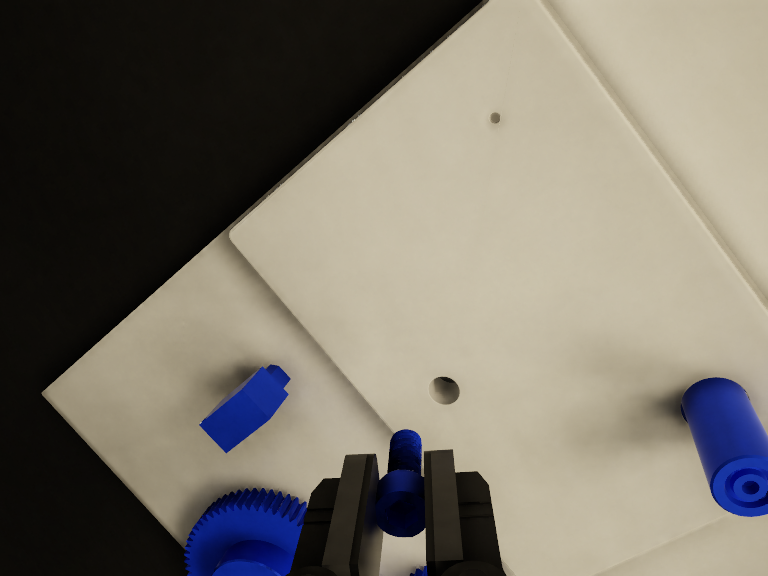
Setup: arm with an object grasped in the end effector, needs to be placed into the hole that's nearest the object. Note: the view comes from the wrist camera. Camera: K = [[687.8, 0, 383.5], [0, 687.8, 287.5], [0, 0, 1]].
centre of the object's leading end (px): [406, 442]
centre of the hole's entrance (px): [443, 390]
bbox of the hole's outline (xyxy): [428, 377, 459, 404]
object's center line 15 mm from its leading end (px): [404, 477]
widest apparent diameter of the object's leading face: 32 px
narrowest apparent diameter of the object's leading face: 27 px
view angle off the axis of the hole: 30 degrees
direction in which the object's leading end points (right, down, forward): [0.06, -0.35, 0.93]
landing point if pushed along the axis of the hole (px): [424, 393]

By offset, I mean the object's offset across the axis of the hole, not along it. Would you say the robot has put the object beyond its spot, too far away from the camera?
Yes

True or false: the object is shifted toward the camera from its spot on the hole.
False

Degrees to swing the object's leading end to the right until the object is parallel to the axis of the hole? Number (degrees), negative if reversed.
+10

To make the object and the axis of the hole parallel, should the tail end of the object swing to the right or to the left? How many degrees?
10 degrees left
